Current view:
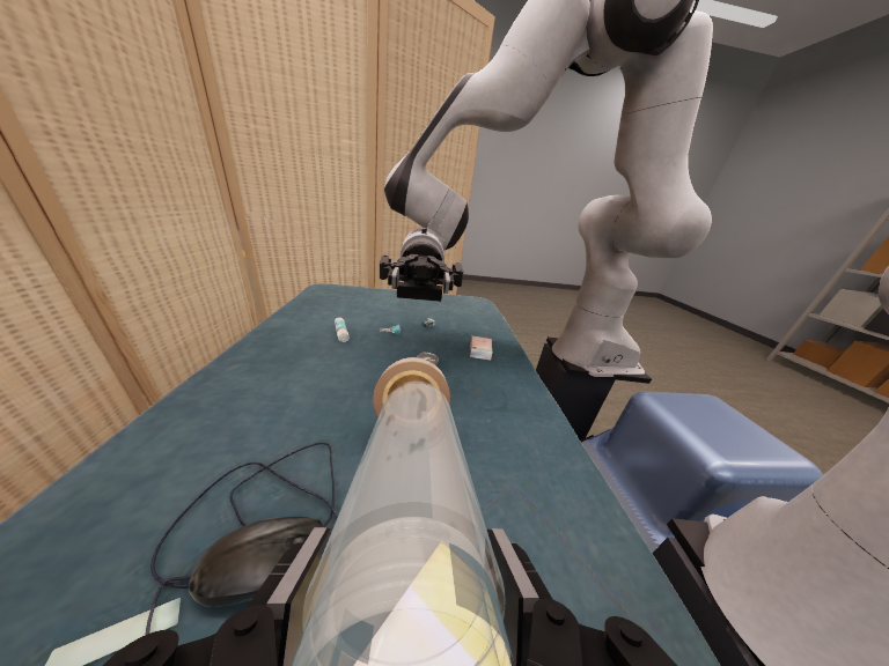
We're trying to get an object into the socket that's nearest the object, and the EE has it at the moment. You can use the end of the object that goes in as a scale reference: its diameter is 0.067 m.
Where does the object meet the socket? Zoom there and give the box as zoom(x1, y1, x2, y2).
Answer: zoom(10, 116, 560, 666)
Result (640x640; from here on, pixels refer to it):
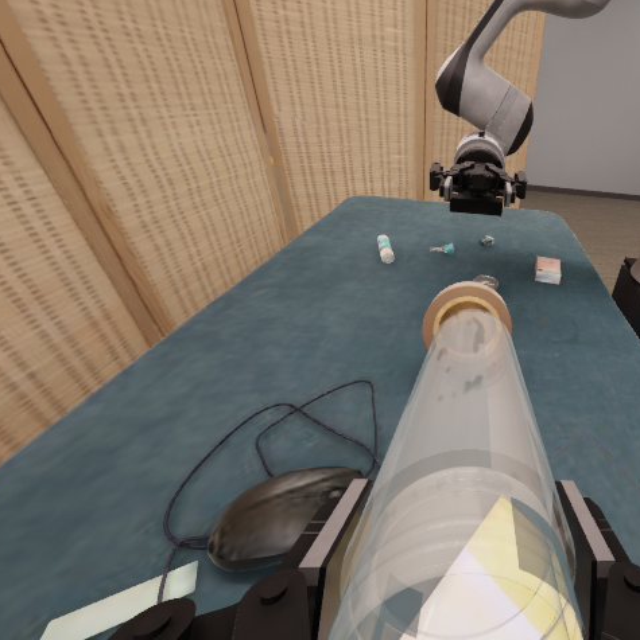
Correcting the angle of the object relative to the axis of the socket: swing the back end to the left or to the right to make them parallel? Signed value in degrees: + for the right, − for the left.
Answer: 0
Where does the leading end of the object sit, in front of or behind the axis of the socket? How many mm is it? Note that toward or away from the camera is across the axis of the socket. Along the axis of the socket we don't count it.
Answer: 21.3 mm in front
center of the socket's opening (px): x=467, y=329
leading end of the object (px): x=472, y=346
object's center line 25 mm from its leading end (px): x=472, y=359
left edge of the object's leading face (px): x=432, y=345
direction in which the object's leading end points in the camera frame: [-0.09, -0.09, 0.99]
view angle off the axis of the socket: 18 deg
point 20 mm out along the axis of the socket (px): x=467, y=335
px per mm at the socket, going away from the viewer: 0.8
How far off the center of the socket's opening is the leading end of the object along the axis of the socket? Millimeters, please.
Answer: Can't tell exactly at this size: roughly 98 to 137 mm. A closer look would settle it.
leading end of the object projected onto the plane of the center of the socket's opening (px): x=473, y=312
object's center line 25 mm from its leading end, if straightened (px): x=472, y=359
